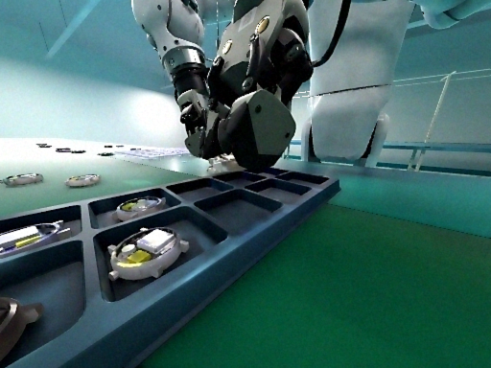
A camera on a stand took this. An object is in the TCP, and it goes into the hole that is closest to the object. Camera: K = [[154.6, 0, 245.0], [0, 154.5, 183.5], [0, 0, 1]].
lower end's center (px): (234, 166)
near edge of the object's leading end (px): (234, 172)
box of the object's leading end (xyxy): [215, 160, 253, 172]
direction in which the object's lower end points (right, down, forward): [0.10, 0.92, 0.39]
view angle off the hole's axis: 65.2 degrees
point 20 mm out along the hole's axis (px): (238, 183)
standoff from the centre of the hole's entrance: 33.8 mm
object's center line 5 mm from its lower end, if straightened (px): (234, 160)
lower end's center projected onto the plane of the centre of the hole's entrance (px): (235, 199)
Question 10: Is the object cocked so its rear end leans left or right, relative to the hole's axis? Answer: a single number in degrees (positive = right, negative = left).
-6.7
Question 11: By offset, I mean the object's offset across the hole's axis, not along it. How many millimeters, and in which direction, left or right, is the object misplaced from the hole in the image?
3.5 mm, left
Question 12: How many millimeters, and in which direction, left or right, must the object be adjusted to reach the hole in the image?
3.5 mm, right
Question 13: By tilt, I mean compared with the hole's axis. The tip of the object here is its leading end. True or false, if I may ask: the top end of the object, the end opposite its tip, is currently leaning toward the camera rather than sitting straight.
True
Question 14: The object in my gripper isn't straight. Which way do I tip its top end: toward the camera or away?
Away from the camera.
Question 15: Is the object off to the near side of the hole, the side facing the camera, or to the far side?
far
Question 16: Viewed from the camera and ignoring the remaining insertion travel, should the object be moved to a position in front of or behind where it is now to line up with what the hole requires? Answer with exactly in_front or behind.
in_front
